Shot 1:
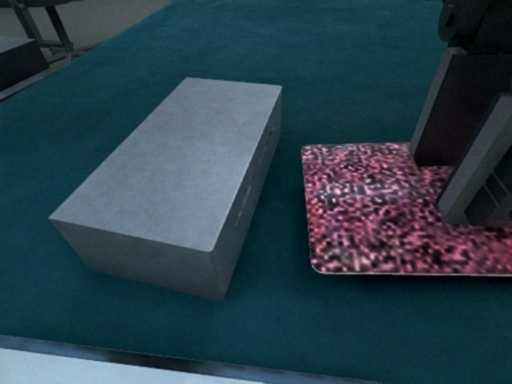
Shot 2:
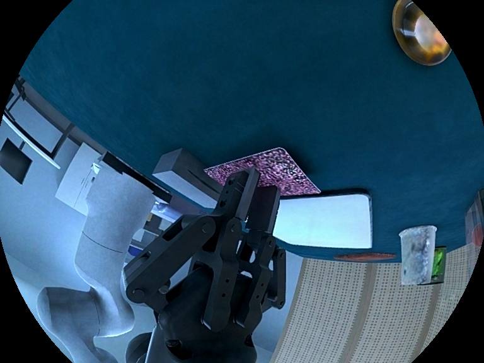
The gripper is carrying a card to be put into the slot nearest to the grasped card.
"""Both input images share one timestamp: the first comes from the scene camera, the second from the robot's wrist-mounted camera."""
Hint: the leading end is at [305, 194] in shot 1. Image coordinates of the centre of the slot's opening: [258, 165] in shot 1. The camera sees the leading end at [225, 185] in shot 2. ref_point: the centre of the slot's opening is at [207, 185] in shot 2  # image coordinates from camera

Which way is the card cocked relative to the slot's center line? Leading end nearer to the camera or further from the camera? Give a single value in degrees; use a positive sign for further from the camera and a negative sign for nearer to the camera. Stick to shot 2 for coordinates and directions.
11
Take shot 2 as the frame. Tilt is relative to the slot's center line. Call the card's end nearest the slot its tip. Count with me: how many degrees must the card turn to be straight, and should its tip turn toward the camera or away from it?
11 degrees, toward the camera.
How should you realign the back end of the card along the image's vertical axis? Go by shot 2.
Tilt it down
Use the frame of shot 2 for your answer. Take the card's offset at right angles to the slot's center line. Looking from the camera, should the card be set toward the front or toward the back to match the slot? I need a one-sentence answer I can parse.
It should be set toward the front.
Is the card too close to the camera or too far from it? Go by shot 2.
Too far
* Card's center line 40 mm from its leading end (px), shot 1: [432, 192]
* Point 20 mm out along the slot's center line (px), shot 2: [221, 184]
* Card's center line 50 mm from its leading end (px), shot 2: [262, 180]
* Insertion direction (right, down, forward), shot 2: [-0.79, 0.04, 0.61]
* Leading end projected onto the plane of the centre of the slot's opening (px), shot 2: [212, 186]
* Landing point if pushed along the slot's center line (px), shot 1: [253, 185]
